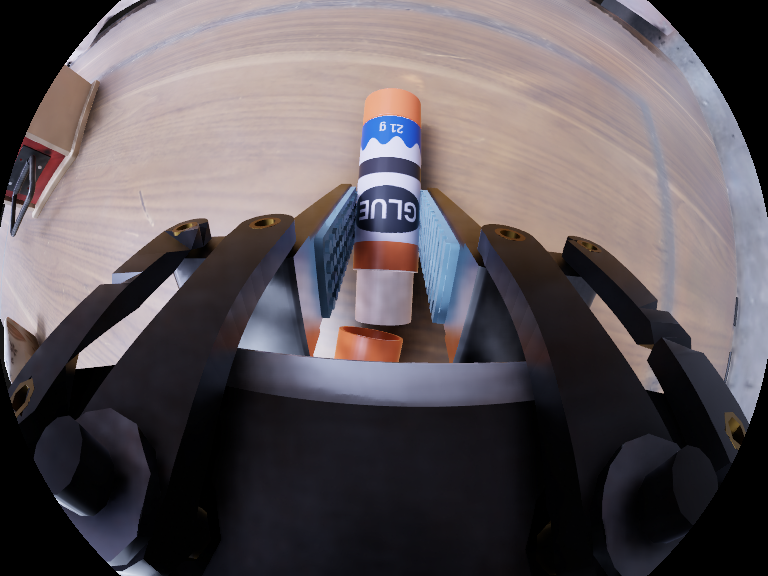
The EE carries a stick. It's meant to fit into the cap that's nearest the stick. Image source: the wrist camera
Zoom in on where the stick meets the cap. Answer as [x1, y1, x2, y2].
[220, 150, 530, 460]
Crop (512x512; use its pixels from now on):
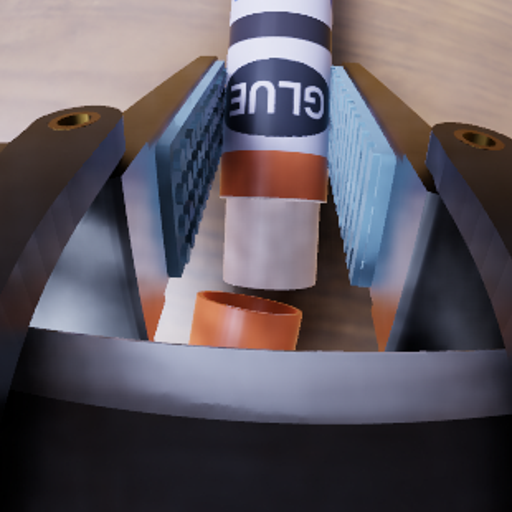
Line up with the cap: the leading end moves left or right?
Left
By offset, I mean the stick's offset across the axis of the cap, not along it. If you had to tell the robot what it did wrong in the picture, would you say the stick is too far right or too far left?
I'd say it's too far right.
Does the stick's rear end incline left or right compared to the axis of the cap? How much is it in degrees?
Left, 8 degrees
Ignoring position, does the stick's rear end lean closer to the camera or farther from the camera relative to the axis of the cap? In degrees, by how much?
Closer, 5 degrees
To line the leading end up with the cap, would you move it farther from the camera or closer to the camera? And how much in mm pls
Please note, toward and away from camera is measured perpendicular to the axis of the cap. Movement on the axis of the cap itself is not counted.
Hard to tell from this view: somewhere between 7 mm closer and 5 mm farther. A closer look or another angle would help.
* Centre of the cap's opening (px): (249, 302)
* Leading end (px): (269, 281)
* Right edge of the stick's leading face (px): (315, 283)
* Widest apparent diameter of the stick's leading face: 92 px
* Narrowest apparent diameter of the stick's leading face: 15 px
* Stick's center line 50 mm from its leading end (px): (278, 81)
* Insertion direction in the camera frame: [-0.19, 0.98, -0.03]
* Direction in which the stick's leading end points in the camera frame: [-0.05, 1.00, 0.05]
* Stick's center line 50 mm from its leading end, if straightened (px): (305, 89)
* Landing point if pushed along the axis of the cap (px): (265, 303)
